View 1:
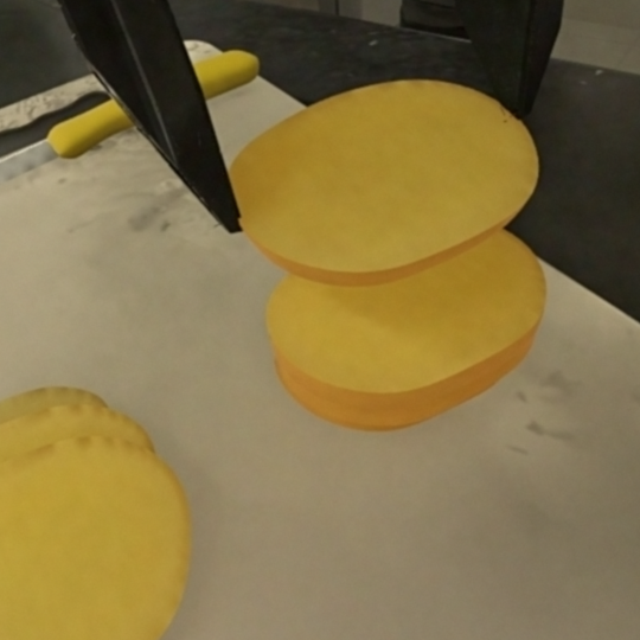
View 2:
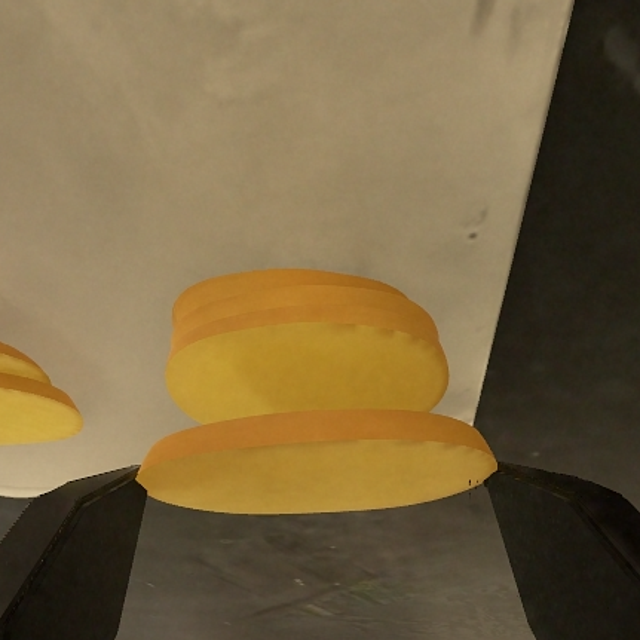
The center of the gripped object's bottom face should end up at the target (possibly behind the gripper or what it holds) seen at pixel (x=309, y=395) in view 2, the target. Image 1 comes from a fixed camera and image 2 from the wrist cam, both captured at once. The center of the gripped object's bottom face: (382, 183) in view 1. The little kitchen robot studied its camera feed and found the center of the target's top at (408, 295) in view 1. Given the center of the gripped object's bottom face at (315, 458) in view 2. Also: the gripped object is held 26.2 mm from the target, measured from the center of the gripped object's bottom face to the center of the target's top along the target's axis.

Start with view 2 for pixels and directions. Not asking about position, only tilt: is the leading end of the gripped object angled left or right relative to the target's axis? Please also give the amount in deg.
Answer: 0°

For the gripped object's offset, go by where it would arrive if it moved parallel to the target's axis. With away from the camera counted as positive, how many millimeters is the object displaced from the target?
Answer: -13 mm

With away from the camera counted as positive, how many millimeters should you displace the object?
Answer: 13 mm

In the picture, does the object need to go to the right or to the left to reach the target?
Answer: It needs to go to the left.

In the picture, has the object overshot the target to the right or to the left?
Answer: It has overshot to the right.

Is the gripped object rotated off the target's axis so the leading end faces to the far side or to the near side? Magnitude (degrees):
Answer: 10° to the near side

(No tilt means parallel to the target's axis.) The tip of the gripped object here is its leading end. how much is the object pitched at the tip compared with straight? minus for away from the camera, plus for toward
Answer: +10°
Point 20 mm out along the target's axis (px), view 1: (413, 236)
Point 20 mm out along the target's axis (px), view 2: (312, 462)
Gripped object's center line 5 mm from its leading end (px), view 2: (316, 481)
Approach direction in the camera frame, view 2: [-0.03, -0.85, 0.53]
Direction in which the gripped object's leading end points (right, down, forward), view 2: [-0.04, -0.93, 0.38]
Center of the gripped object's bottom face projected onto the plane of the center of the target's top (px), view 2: (310, 362)
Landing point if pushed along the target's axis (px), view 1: (381, 262)

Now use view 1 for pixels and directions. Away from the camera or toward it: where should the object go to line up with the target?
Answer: Toward it
